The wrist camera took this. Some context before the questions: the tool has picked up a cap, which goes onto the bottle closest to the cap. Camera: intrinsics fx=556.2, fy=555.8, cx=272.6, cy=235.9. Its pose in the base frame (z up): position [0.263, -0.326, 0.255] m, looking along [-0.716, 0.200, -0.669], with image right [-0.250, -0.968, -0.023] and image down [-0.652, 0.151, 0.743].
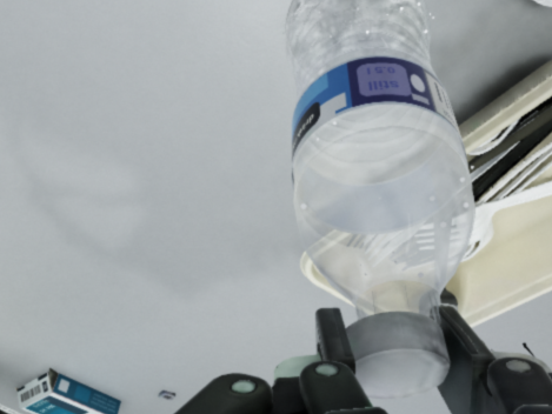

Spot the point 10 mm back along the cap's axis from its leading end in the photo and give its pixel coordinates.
(394, 370)

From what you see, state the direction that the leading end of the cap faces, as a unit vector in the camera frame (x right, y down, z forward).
[-0.02, -0.75, 0.66]

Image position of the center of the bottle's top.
(401, 331)

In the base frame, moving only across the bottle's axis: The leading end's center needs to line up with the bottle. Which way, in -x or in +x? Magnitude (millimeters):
+x, 0.1 mm

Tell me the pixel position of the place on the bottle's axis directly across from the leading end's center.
(402, 336)

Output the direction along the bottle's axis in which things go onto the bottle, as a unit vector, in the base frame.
[0.00, 0.00, -1.00]

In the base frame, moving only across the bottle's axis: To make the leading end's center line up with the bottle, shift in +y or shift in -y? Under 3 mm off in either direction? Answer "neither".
-y

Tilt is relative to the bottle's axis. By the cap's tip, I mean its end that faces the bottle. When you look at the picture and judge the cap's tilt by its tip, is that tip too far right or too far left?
The tip is too far left.

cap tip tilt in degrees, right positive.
-2

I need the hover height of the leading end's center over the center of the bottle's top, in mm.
1.7 mm

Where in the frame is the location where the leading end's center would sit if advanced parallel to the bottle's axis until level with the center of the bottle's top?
(388, 333)

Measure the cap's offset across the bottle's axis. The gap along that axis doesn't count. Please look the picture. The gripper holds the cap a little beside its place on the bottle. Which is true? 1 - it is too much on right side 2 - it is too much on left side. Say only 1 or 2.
2

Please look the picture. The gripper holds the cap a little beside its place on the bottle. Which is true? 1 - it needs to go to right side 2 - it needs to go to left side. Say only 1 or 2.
1

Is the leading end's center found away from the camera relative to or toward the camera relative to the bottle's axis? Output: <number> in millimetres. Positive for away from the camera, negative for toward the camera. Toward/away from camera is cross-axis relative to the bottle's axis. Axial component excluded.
0.2

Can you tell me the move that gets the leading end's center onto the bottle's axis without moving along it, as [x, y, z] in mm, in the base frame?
[0.1, -3.6, 0.0]

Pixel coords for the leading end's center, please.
(389, 338)
